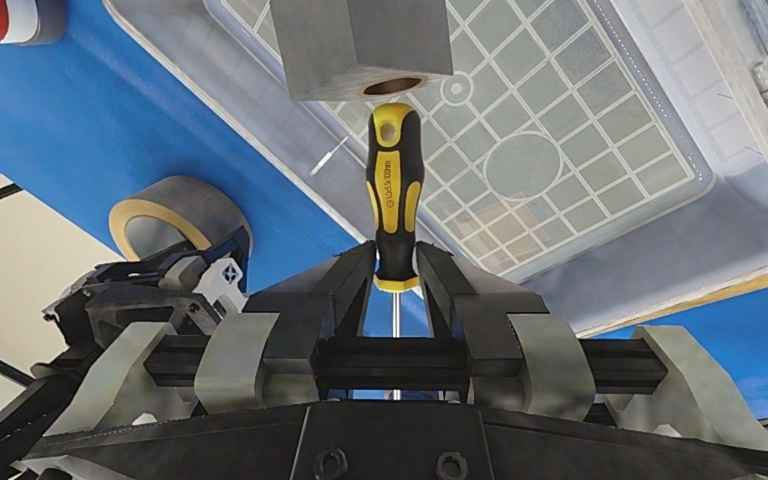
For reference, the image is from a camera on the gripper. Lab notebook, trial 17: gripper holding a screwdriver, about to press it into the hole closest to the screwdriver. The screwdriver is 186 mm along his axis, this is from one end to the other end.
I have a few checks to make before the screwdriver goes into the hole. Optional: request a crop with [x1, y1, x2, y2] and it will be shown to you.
[270, 70, 570, 370]
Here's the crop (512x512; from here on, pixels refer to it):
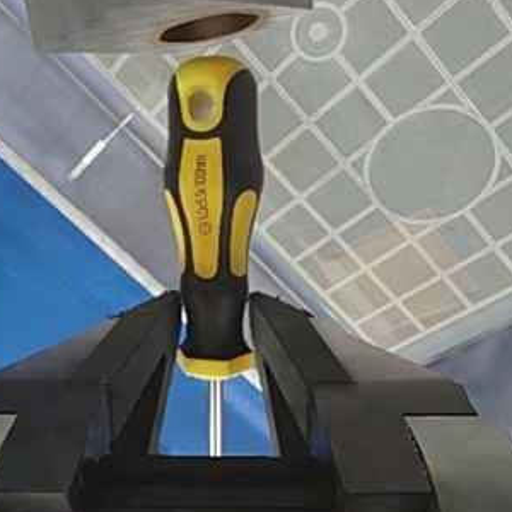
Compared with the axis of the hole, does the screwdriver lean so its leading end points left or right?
Right
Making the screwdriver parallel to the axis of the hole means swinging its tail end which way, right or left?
Right
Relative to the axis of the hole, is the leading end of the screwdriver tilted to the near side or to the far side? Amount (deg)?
Far side, 1.4°
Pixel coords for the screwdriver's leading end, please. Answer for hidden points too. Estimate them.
(212, 56)
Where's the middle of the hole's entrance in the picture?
(208, 28)
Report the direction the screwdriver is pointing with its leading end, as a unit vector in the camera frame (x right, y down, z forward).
[-0.01, -0.98, -0.21]
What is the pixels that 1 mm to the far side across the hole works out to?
0.9
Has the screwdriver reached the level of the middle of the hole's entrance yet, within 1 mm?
No
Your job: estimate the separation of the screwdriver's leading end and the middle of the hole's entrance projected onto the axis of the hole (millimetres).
6.9 mm
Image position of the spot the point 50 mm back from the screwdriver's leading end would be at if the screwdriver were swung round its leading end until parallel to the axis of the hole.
(241, 242)
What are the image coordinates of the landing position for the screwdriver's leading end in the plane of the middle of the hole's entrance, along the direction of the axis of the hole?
(208, 28)
